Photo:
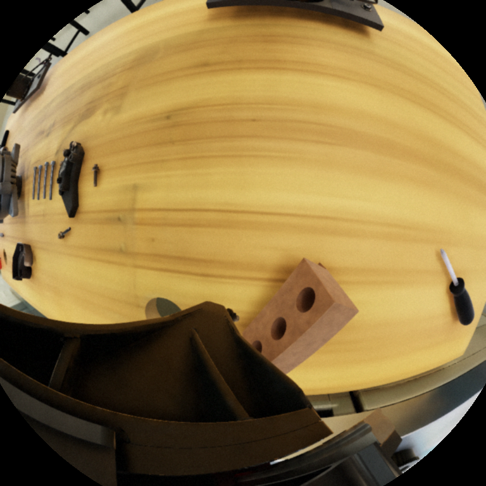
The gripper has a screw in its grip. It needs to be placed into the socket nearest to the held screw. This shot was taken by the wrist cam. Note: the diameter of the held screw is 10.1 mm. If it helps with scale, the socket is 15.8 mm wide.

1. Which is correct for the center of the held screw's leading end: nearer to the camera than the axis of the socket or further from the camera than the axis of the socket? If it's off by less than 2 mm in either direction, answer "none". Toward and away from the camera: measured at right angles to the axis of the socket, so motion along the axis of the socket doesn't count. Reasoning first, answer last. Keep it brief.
Leading end at (237, 318), socket at (278, 328)
Gap along the axis ≈ 27.3 mm
Pushed straight in, it lands at (273, 328)
Its miss has a component of 4.8 px further from the camera
Scale that way ≈ 0.89 px/mm
Offset = 4.8 / 0.89 = 5.4 mm
Answer: further
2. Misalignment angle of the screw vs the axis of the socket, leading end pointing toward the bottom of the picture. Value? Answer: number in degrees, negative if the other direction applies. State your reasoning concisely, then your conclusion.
Leading end at (237, 318)
10 mm back along its center line: (223, 315)
If it were straight, that would be at (223, 314)
The difference has a component of 1.3 px toward the bottom of the picture
At about 1.67 px/mm, that's 1.3 / 1.67 = 0.8 mm
Its rear end leans asin(0.8 / 10) = 5° that way, so its leading end points toward the top of the picture
Answer: -5
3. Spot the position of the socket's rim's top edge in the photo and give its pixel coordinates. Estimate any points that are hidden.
(281, 316)
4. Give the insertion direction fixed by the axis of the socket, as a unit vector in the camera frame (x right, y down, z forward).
[0.86, 0.40, 0.32]
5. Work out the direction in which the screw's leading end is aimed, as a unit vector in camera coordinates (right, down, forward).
[0.81, 0.36, 0.46]
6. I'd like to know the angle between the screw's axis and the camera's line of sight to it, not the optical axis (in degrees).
57 degrees
